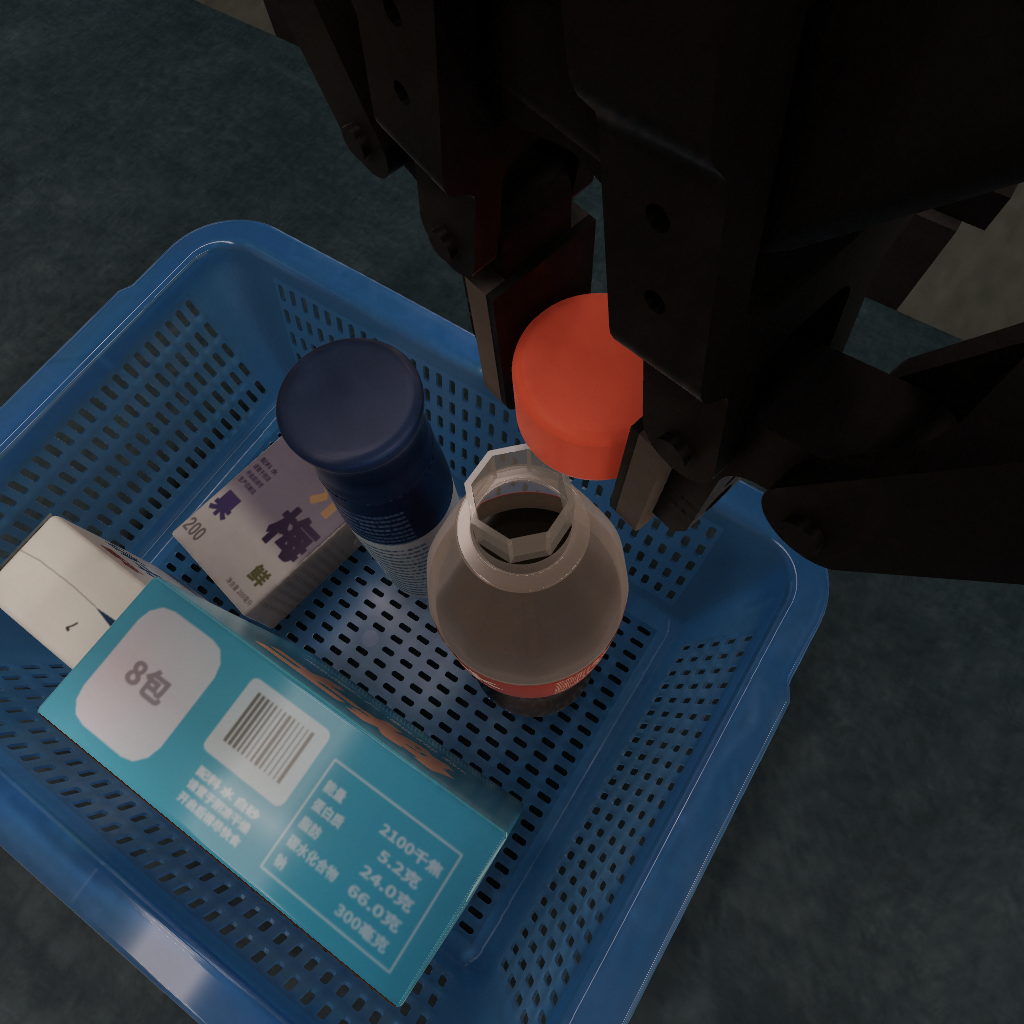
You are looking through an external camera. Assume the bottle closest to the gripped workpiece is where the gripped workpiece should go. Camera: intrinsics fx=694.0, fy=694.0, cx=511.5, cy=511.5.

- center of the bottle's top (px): (518, 492)
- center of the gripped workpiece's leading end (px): (594, 411)
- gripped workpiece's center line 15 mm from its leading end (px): (599, 367)
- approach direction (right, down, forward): [0.04, 0.35, 0.93]
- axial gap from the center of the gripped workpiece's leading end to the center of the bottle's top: 22.3 mm
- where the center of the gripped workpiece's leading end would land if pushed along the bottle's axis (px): (587, 461)

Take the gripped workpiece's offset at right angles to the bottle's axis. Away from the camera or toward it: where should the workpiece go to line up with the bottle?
Toward it

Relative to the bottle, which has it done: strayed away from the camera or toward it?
away

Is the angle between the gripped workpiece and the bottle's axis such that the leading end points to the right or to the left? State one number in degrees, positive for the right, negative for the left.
1

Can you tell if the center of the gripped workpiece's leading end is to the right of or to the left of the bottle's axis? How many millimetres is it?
right, 14.6 mm

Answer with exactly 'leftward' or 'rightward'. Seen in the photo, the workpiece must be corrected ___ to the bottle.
leftward
